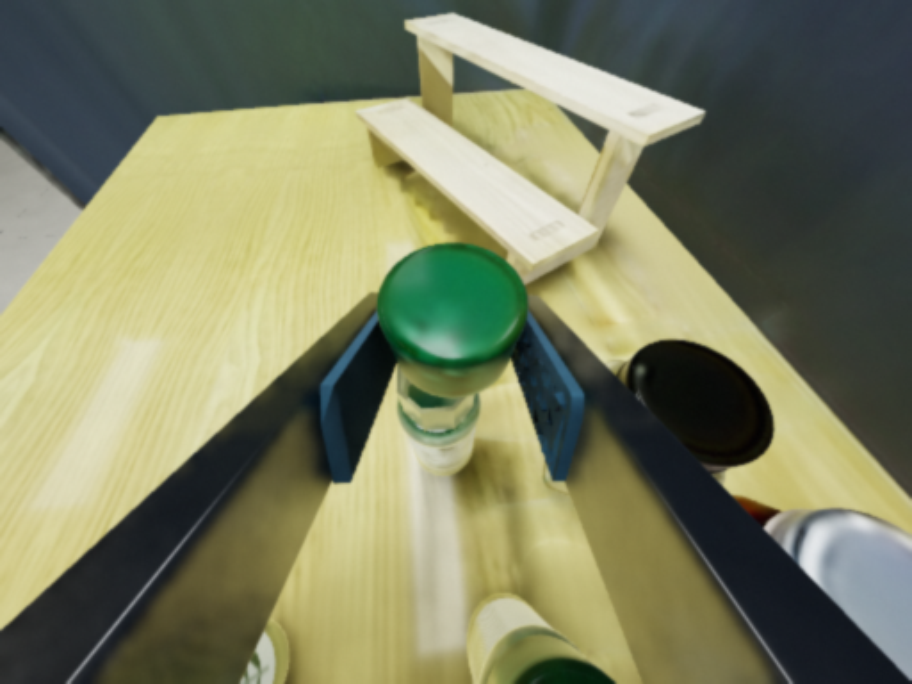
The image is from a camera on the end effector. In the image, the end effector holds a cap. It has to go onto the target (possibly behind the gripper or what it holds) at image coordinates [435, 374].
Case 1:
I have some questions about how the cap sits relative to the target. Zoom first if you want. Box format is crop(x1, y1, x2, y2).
crop(290, 190, 530, 430)
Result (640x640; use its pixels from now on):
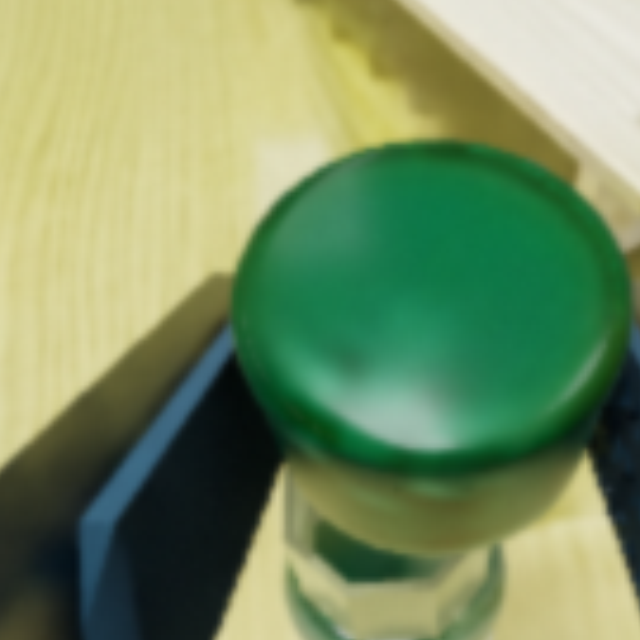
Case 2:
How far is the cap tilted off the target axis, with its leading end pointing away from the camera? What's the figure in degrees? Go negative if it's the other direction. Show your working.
Leading end at [433, 406]
20 mm back along its center line: [432, 300]
If it were straight, that would be at [433, 285]
The difference has a component of 14.3 px closer to the camera
At about 8.59 px/mm, that's 14.3 / 8.59 = 1.7 mm
Its back end leans asin(1.7 / 20) = 5° that way, so its leading end points farther from the camera
Final answer: 5
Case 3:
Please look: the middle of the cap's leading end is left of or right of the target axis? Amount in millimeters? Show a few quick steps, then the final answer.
Leading end at [433, 406], target at [385, 492]
Gap along the axis ≈ 19.9 mm
Pushed straight on, it lands at [433, 489]
Its miss has a component of 47.9 px right
Scale that way ≈ 7.62 px/mm
Offset = 47.9 / 7.62 = 6.3 mm
Final answer: Right, 6.3 mm
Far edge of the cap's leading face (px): [424, 280]
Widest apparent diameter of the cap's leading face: 310 px
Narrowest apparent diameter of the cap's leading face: 276 px
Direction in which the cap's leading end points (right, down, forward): [0.00, 0.47, 0.88]
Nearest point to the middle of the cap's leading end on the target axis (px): [376, 410]
